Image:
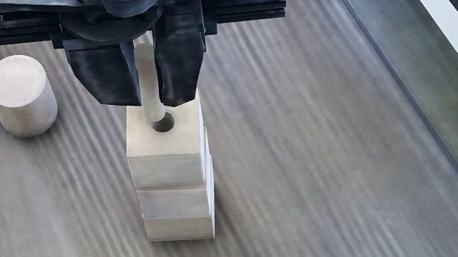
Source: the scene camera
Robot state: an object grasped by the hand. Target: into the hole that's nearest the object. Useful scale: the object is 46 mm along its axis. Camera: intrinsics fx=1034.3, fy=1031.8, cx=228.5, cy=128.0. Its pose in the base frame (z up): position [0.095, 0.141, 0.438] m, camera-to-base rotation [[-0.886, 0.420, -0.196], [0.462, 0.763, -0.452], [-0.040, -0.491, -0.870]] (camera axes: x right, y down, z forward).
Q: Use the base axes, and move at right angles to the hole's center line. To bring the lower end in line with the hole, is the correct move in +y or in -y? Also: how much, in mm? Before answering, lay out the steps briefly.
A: Move right ≈ 2.3 mm, along [-0.96, 0.28, 0.00]
Move away from the camera ≈ -2.6 mm, along [-0.28, -0.96, 0.00]
y: 2.3 × 0.28 + -2.6 × -0.96 = 3.1 mm
So: 3.1 mm +y
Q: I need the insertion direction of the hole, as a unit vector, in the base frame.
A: [0.00, 0.00, -1.00]
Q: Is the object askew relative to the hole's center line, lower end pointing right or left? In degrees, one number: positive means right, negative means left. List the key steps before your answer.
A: Lower end at [154, 112]
30 mm back along its center line: [148, 75]
If it were straight, that would be at [146, 71]
The difference has a component of 1.4 px right
At about 2.72 px/mm, that's 1.4 / 2.72 = 0.5 mm
Its tail end leans asin(0.5 / 30) = 1° that way, so its lower end points left
So: -1
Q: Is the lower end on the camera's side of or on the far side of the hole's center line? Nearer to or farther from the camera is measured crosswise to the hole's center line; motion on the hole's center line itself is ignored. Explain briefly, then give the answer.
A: Lower end at [154, 112], hole at [162, 121]
Gap along the axis ≈ 4.0 mm
Pushed straight in, it lands at [155, 117]
Its miss has a component of 5.7 px away from the camera
Scale that way ≈ 2.17 px/mm
Offset = 5.7 / 2.17 = 2.6 mm
So: Far side
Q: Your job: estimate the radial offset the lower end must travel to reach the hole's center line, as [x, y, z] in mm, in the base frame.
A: [-1.5, 3.2, 0.0]
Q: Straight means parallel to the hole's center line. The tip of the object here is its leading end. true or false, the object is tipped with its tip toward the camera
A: false
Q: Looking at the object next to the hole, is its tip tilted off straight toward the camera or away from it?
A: Its tip is tilted off away from the camera.
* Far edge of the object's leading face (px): [152, 103]
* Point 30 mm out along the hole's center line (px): [154, 81]
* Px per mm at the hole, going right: 2.5
